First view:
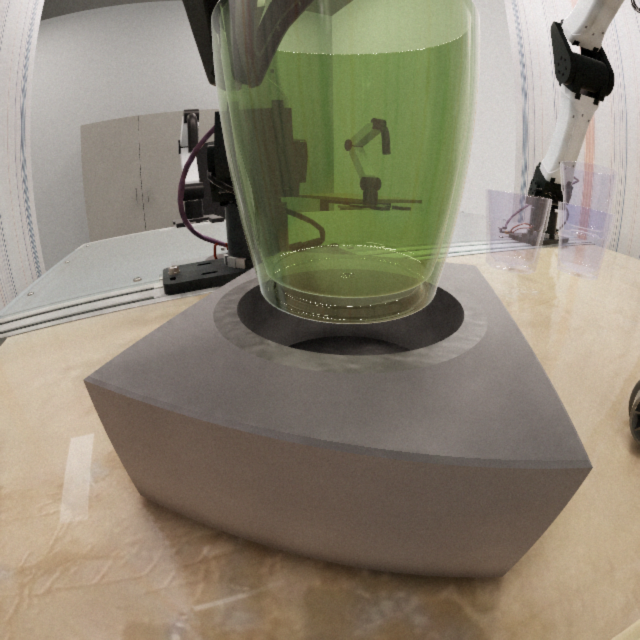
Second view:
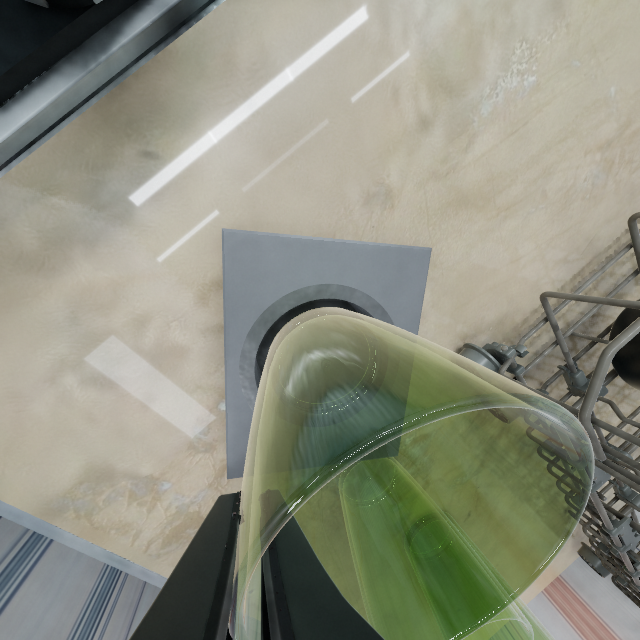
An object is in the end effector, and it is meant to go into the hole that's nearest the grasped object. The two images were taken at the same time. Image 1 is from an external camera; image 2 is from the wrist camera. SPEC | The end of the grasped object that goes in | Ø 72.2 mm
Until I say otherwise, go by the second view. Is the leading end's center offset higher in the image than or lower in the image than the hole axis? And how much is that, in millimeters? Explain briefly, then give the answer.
Leading end at [324, 361], hole at [325, 366]
Gap along the axis ≈ 3.5 mm
Pushed straight in, it lands at [322, 358]
Its miss has a component of 8.5 px toward the top of the picture
Scale that way ≈ 1.66 px/mm
Offset = 8.5 / 1.66 = 5.1 mm
Answer: 5.1 mm higher
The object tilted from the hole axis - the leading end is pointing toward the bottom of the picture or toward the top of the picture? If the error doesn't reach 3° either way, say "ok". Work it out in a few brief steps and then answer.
Leading end at [324, 361]
50 mm back along its center line: [360, 425]
If it were straight, that would be at [359, 416]
The difference has a component of 9.8 px toward the bottom of the picture
At about 2.44 px/mm, that's 9.8 / 2.44 = 4.0 mm
Its tail end leans asin(4.0 / 50) = 5° that way, so its leading end points toward the top of the picture
Answer: up
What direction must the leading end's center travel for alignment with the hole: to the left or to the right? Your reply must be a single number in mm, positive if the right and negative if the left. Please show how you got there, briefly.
Leading end at [324, 361], hole at [325, 366]
Gap along the axis ≈ 3.5 mm
Pushed straight in, it lands at [322, 358]
Its miss has a component of 3.0 px to the left
Scale that way ≈ 1.74 px/mm
Offset = 3.0 / 1.74 = 1.7 mm
Answer: 1.7
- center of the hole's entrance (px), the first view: [351, 298]
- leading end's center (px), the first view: [347, 283]
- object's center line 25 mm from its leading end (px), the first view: [349, 214]
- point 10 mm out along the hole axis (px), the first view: [351, 270]
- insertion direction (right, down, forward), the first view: [0.01, 0.91, 0.41]
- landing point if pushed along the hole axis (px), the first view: [347, 293]
